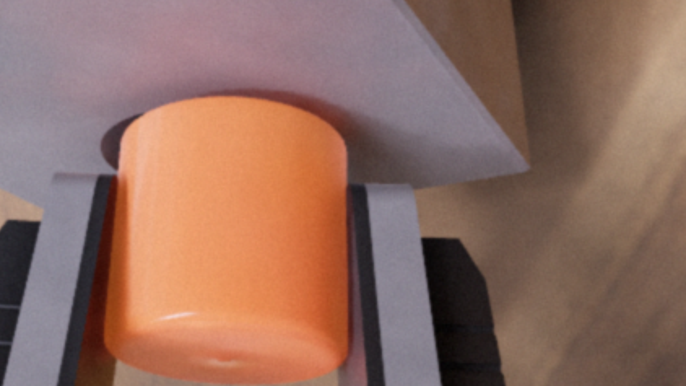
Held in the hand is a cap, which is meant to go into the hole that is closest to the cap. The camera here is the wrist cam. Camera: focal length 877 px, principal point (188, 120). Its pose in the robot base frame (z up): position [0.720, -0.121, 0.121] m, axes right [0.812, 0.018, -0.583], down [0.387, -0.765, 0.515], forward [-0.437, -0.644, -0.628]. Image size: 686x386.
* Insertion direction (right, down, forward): [0.06, -0.90, 0.44]
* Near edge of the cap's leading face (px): (237, 95)
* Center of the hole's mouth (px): (208, 156)

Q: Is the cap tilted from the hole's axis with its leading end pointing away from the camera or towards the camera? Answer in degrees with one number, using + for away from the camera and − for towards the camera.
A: 2.9

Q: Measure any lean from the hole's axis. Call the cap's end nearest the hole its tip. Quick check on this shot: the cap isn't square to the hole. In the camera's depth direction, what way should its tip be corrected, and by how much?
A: Toward the camera, 2.9°
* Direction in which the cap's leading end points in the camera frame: [0.06, -0.87, 0.49]

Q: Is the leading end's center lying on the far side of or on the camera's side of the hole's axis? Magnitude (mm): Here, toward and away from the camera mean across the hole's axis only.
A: 8.0 mm to the camera's side

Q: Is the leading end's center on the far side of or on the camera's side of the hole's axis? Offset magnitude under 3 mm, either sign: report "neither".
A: Camera's side
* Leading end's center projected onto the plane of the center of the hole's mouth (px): (233, 131)
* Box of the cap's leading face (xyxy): [121, 96, 346, 199]

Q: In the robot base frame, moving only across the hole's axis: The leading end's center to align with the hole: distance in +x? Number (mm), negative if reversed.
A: -4.3

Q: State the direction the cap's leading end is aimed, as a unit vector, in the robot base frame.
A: [-0.50, 0.35, -0.79]
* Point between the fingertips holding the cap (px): (228, 270)
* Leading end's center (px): (232, 153)
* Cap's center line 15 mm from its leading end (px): (227, 271)

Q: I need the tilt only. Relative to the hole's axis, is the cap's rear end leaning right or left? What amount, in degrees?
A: 0.1° right
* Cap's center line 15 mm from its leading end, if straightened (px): (227, 273)
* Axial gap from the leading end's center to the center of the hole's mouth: 2.9 mm

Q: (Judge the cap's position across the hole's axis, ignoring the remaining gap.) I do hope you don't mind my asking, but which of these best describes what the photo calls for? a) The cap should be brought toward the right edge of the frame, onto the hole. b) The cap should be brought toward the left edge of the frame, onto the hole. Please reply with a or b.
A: b

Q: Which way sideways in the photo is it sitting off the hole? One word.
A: right

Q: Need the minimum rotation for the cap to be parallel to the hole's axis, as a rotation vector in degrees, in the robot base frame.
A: [2, 0, -2]
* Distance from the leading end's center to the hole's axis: 8.6 mm
